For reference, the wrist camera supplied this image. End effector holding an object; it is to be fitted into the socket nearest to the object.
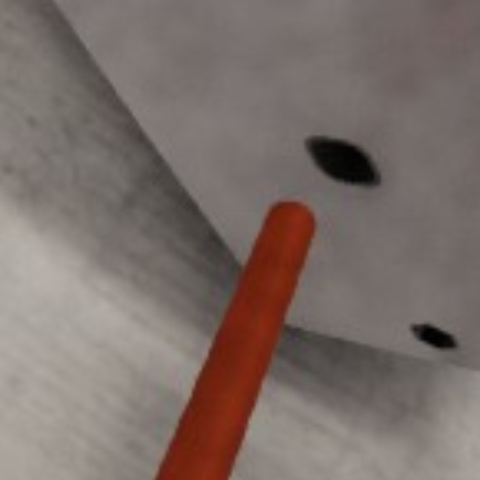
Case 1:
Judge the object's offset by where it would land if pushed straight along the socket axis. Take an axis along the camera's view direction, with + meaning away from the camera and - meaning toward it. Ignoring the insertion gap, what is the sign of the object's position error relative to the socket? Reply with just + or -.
-
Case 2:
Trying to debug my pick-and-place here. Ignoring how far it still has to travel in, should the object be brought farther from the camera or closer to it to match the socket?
Farther
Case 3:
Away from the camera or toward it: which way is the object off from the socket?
toward
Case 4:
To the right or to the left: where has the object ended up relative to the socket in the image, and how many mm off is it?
To the left, 2.0 mm
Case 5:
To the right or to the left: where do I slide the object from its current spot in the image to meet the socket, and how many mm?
To the right, 2.0 mm
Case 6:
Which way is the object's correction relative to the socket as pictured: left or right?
Right
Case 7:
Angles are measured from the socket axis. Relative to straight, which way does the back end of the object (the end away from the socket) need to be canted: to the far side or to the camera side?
Far side
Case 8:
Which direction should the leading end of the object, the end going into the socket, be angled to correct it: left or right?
right
